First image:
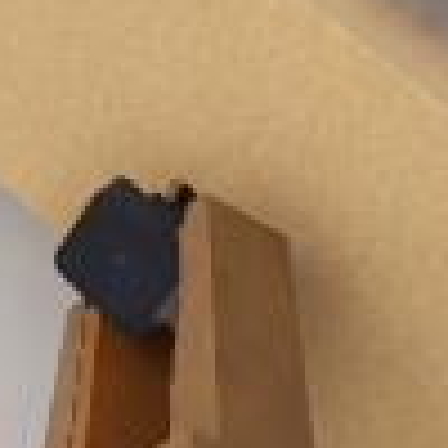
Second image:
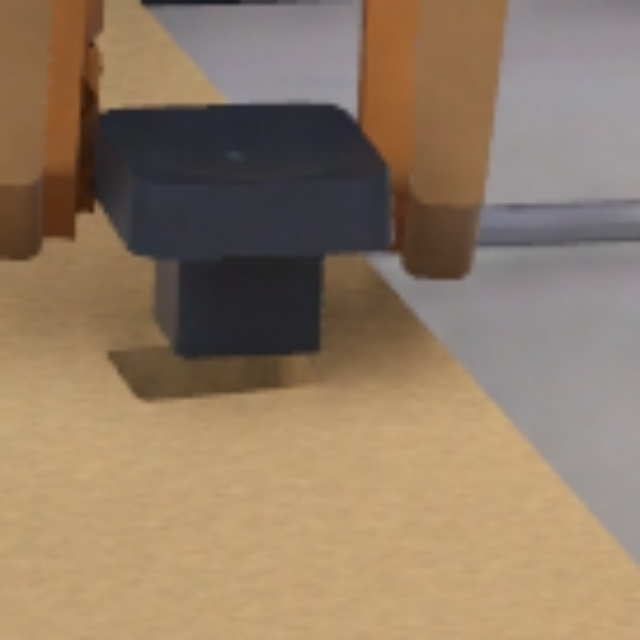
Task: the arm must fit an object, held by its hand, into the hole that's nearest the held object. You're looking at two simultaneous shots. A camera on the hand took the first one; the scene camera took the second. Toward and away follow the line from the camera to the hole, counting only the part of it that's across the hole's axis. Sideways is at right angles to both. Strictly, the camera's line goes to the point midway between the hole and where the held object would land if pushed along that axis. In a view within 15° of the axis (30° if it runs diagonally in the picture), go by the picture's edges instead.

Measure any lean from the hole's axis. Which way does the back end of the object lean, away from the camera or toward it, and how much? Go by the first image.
Away from the camera, 4 degrees.

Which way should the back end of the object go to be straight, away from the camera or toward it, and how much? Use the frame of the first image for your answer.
Toward the camera, 4 degrees.

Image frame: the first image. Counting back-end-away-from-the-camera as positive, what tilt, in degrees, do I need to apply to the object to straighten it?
-4 degrees

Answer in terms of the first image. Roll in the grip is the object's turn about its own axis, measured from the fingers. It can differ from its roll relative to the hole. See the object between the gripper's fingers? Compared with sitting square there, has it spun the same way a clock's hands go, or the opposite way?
It has spun the opposite way to a clock's hands, by 12°.

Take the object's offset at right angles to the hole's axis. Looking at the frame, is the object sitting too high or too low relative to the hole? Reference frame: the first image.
Too high

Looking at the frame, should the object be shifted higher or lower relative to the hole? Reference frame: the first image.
Lower

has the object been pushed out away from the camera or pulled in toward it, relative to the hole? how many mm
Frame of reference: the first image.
pushed out away from the camera, 1.6 mm

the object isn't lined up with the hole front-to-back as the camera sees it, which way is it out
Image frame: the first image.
back, away from the camera
